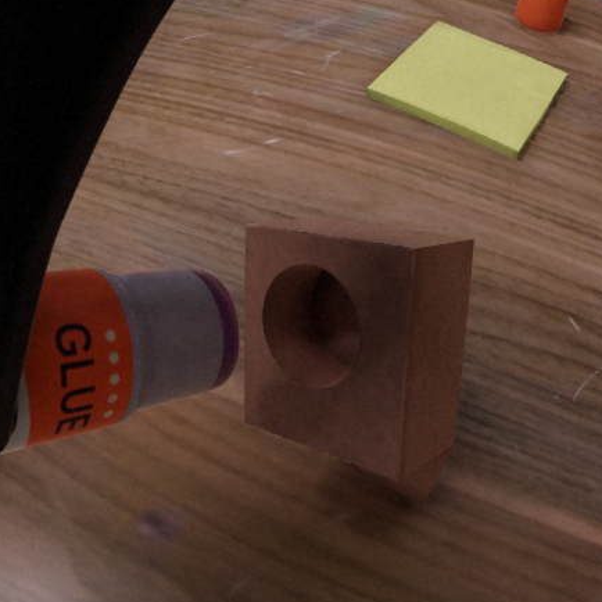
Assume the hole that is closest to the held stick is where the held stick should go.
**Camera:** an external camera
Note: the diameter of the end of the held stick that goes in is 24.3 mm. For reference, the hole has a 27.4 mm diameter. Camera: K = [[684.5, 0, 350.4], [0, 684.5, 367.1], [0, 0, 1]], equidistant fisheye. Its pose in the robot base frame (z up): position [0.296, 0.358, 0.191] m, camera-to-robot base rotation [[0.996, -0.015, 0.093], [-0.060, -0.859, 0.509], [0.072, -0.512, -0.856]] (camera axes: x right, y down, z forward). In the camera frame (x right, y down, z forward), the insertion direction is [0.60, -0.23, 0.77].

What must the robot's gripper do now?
Tilt the held stick's tail end 4° toward the bottom of the picture and 2° nearer to the camera, pivoting on its leading end. Move the held stick 5.2 mm toward the bottom of the picture and 3.7 mm nearer to the camera. Then guide it straight in.
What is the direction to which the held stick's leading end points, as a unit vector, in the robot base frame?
[0.71, 0.48, -0.51]
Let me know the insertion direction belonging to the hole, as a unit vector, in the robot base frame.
[0.67, 0.55, -0.50]
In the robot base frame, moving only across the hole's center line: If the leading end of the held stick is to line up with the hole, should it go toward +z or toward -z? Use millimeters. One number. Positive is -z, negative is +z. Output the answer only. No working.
0.4
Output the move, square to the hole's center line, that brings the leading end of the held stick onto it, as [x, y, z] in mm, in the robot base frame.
[3.8, -5.0, -0.4]
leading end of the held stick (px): [207, 328]
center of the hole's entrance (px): [308, 326]
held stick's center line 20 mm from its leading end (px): [118, 342]
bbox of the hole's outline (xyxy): [262, 264, 359, 388]
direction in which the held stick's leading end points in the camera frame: [0.64, -0.16, 0.75]
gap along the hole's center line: 24.4 mm
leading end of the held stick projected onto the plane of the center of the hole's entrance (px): [290, 307]
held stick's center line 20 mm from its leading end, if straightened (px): [122, 350]
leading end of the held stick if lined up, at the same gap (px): [225, 350]
